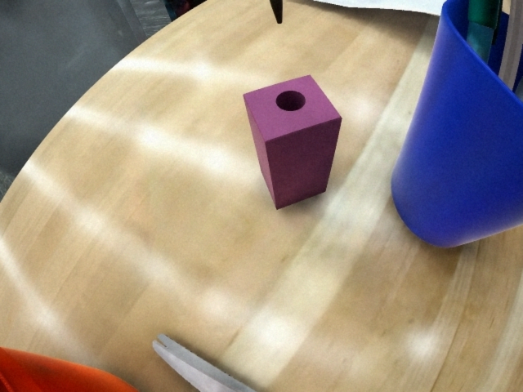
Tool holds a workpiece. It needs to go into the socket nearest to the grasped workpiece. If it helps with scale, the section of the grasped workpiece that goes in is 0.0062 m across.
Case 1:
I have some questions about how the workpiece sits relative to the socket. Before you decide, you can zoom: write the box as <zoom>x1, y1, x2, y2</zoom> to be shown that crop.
<zoom>220, 0, 400, 180</zoom>
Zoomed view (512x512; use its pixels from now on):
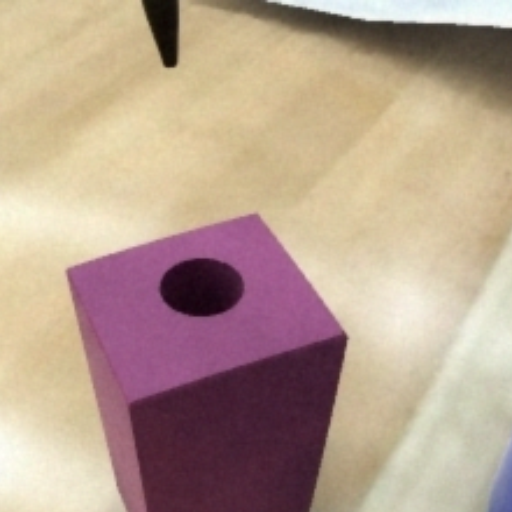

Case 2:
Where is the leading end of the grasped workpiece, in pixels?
(170, 64)

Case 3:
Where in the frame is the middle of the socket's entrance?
(201, 286)

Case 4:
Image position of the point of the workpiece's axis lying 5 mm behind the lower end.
(164, 27)

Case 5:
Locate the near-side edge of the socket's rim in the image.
(203, 316)

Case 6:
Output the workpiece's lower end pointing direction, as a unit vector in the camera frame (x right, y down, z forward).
[0.17, 0.32, 0.93]

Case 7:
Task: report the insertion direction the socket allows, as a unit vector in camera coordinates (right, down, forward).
[0.12, 0.41, 0.90]

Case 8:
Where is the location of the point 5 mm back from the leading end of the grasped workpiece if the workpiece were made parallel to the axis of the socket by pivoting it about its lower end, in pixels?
(167, 24)

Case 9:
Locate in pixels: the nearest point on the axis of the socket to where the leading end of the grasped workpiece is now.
(192, 109)

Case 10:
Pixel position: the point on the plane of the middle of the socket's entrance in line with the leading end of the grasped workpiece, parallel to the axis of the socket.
(184, 232)

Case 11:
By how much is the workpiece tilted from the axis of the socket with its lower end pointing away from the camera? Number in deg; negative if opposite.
+6

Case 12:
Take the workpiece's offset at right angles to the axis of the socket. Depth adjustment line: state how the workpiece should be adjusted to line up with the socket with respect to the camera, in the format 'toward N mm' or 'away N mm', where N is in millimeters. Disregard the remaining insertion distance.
toward 10.6 mm

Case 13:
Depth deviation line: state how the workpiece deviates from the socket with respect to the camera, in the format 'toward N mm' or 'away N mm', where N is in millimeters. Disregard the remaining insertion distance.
away 10.6 mm

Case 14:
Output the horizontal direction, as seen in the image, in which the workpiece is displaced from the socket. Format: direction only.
left

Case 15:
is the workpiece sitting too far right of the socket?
no

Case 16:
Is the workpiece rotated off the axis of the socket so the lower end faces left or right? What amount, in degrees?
right, 3°
